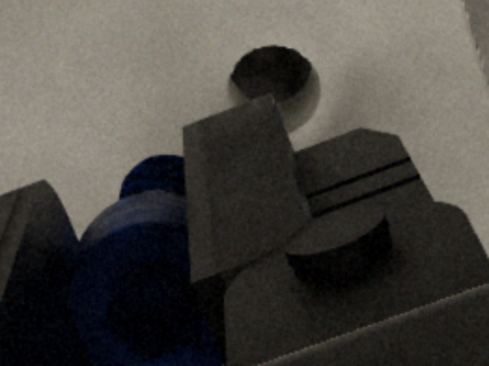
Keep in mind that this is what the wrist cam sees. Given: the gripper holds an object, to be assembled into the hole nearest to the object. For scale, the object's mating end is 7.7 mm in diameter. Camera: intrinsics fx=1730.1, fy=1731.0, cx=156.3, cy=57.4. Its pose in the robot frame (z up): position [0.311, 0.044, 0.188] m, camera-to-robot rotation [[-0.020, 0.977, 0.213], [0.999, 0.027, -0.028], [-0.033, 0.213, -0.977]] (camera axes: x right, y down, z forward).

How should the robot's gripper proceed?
Move the object 9.7 mm right and 1.2 mm up in the image. Then push it straight in.
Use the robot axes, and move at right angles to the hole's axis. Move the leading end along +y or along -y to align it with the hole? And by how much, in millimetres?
+y, 9.7 mm
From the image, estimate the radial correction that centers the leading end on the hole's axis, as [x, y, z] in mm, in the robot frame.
[-1.4, 9.7, 0.0]
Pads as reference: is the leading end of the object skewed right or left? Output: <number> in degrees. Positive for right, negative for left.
1
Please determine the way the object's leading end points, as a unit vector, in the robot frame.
[0.01, 0.00, -1.00]
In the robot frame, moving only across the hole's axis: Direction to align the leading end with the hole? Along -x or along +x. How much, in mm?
-x, 1.4 mm
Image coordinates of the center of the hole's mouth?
(273, 90)
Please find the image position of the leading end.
(167, 197)
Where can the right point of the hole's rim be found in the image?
(319, 91)
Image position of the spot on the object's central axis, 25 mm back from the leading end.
(155, 302)
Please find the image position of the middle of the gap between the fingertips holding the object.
(166, 309)
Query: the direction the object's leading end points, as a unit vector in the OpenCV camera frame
[0.04, -0.20, 0.98]
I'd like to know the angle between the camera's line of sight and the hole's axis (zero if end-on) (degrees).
13°
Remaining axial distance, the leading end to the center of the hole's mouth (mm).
Unclear from nearly end-on: probably 26 to 45 mm. A side view would help.
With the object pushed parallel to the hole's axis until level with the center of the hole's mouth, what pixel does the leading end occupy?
(176, 101)
